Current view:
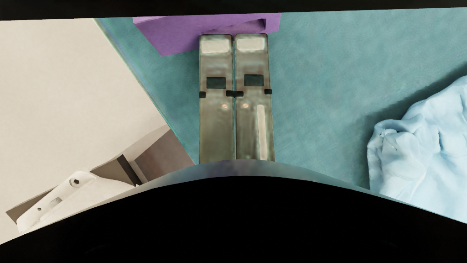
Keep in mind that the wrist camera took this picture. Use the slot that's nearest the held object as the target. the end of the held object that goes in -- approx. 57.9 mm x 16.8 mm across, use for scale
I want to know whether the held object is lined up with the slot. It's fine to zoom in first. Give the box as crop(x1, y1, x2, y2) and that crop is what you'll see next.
crop(120, 10, 310, 200)
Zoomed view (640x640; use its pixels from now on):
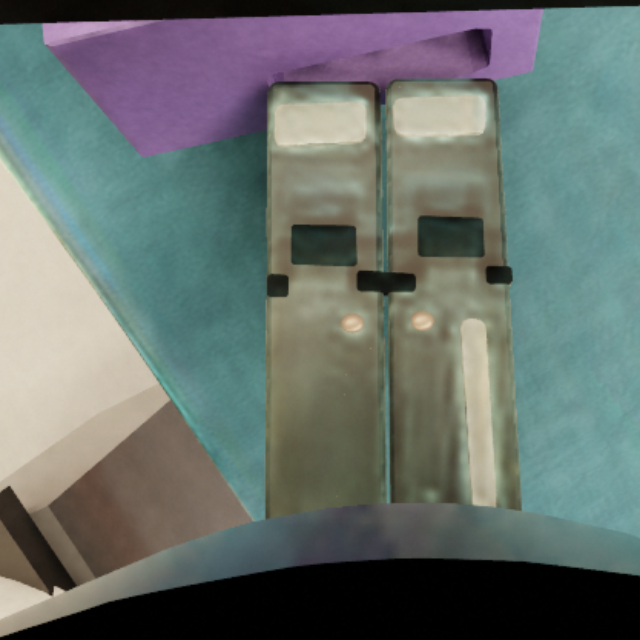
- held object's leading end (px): (382, 94)
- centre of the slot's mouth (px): (380, 72)
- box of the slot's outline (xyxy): [264, 24, 492, 115]
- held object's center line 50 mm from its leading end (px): (385, 279)
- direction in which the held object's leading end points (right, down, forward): [-0.01, -0.98, 0.17]
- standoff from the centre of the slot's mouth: 0.8 cm
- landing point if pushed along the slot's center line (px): (377, 67)
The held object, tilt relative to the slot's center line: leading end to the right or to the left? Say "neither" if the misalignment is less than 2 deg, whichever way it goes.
right
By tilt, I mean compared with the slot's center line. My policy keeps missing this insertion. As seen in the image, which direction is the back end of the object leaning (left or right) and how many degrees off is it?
Left, 9 degrees
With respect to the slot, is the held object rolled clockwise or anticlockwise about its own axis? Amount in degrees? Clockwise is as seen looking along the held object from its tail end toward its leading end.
clockwise, 5 deg
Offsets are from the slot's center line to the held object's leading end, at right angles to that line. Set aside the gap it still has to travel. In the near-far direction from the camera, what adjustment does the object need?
Move it farther from the camera.
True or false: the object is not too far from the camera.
True
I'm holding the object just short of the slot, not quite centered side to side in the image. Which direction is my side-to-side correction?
Rightward.
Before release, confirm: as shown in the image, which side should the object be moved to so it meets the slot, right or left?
Right
